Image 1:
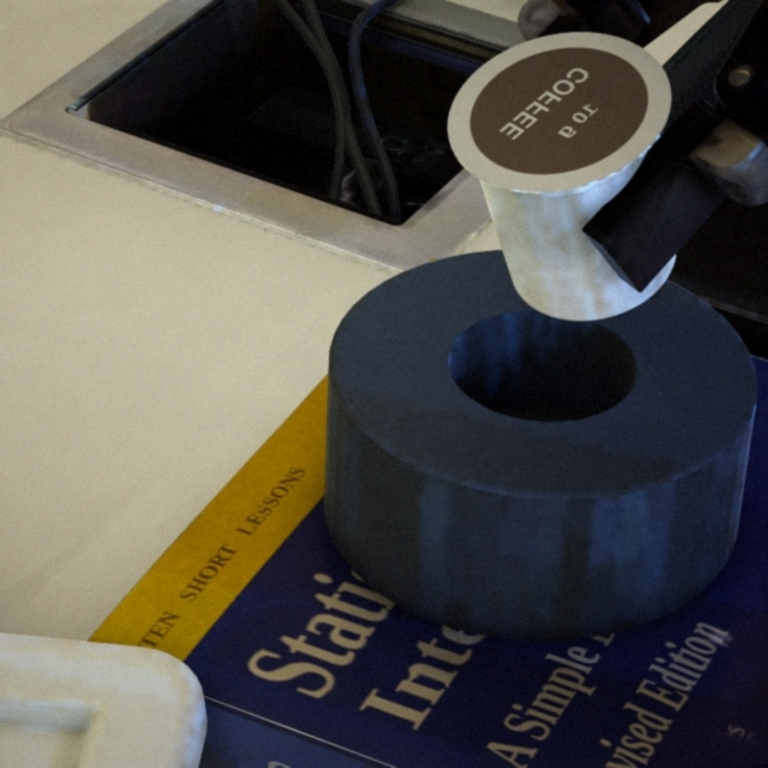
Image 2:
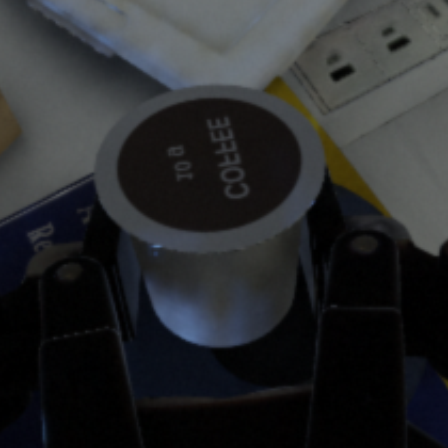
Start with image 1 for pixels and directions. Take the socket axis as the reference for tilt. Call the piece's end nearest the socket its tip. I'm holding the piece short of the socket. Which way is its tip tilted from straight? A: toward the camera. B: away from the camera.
B
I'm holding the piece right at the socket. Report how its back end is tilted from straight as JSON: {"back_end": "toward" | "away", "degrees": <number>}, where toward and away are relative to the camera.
{"back_end": "toward", "degrees": 13.8}
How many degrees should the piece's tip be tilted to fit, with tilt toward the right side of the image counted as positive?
-13.0°
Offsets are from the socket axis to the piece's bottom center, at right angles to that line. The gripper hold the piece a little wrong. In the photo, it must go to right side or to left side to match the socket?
Left side
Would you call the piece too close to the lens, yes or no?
Yes
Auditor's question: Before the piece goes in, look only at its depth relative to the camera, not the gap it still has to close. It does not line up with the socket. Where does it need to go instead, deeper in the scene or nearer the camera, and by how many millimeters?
Deeper in the scene, 12.4 mm
